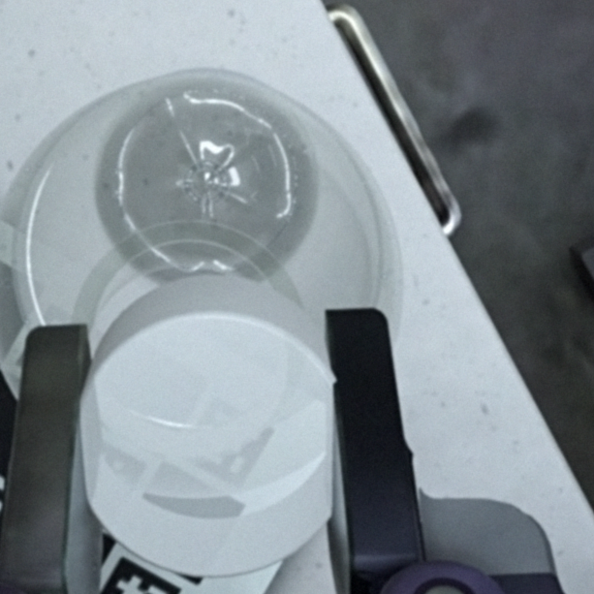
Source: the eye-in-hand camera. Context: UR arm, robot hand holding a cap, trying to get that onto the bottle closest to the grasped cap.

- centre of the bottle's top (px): (188, 340)
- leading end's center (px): (213, 398)
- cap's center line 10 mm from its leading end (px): (213, 425)
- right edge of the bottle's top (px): (309, 340)
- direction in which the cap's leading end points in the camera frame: [-0.01, -0.20, 0.98]
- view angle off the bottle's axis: 11 degrees
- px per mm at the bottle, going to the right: 7.2
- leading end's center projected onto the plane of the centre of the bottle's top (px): (214, 345)

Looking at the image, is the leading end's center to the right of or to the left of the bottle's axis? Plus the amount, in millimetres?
3.5 mm right

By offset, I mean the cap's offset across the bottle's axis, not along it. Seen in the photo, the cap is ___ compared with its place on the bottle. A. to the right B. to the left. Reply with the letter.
A

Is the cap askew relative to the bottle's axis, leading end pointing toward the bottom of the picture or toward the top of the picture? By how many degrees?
4 degrees up

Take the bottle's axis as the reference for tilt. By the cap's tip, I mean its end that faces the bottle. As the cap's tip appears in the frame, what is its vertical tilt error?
Tip tilted up

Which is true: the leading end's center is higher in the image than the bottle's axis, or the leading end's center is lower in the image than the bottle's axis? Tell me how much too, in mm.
0.6 mm lower

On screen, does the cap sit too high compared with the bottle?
No
